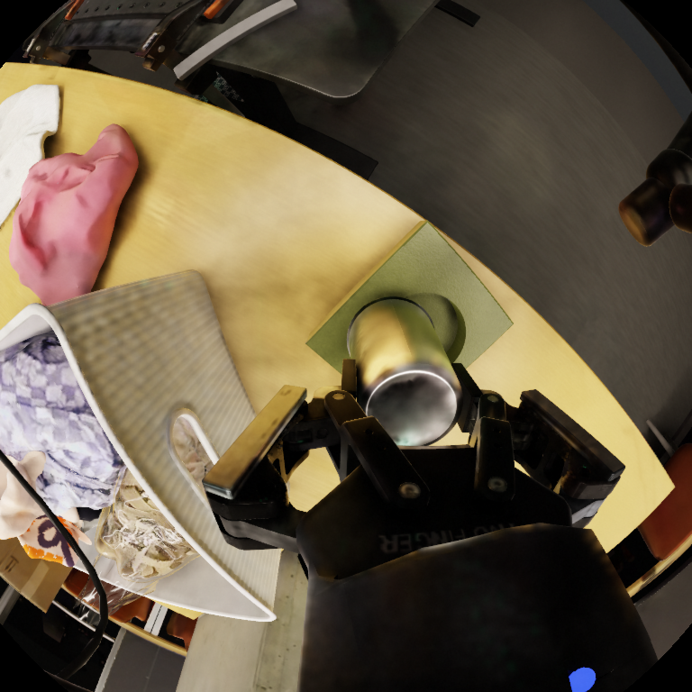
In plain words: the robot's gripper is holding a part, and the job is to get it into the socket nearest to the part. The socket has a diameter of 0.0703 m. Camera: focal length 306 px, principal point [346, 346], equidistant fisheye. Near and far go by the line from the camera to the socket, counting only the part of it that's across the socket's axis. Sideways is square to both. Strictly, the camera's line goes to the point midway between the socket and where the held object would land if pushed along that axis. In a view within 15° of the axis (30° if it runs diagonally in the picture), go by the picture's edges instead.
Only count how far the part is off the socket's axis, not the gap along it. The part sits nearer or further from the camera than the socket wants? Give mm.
Nearer, 14.4 mm.

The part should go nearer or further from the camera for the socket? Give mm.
Further, 14.4 mm.

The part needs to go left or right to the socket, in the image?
Right

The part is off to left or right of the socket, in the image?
Left
